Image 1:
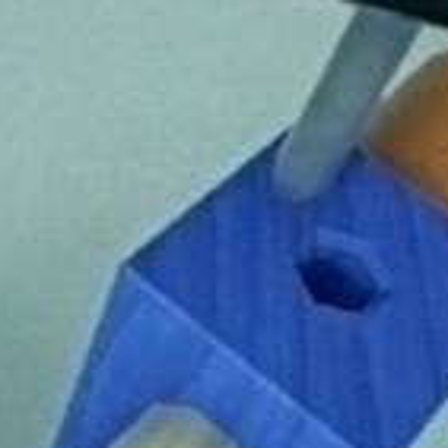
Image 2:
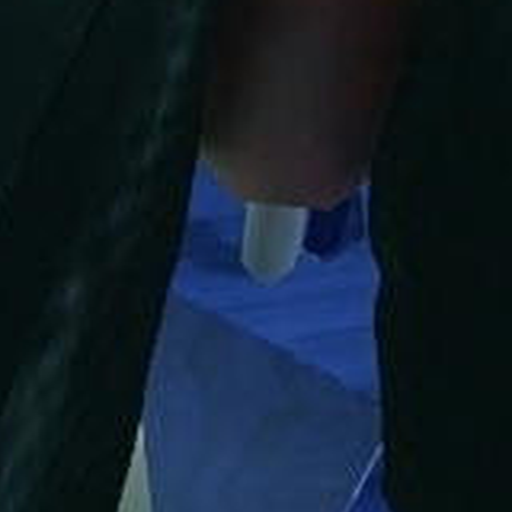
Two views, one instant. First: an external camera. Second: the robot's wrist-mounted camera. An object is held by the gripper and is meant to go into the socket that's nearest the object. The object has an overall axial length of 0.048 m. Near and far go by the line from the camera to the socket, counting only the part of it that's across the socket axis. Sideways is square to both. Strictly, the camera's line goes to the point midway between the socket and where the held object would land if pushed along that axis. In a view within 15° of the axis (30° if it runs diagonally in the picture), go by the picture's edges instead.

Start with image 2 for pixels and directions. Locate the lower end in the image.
[266, 269]
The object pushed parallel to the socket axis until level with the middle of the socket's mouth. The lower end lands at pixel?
[265, 274]
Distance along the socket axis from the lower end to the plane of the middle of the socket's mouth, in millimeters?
1.1 mm
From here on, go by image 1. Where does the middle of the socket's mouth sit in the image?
[342, 272]
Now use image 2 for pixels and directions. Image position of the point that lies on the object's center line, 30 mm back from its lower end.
[298, 61]
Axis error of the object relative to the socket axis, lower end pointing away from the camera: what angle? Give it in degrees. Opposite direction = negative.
-1.5
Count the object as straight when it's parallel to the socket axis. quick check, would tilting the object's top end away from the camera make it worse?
yes
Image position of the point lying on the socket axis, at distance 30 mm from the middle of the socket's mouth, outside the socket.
[365, 13]
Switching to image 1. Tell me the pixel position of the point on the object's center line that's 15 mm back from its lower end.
[373, 44]
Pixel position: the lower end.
[288, 197]
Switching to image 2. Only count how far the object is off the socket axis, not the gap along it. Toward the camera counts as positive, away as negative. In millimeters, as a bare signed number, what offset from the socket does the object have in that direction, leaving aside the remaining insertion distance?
5.7
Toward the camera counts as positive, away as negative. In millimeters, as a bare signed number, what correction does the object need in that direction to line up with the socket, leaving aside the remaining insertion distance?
-5.7
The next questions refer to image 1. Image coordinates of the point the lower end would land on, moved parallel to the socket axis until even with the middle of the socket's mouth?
[283, 206]
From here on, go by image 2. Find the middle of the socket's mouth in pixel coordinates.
[320, 215]
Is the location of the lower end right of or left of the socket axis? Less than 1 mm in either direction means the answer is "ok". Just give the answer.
Left
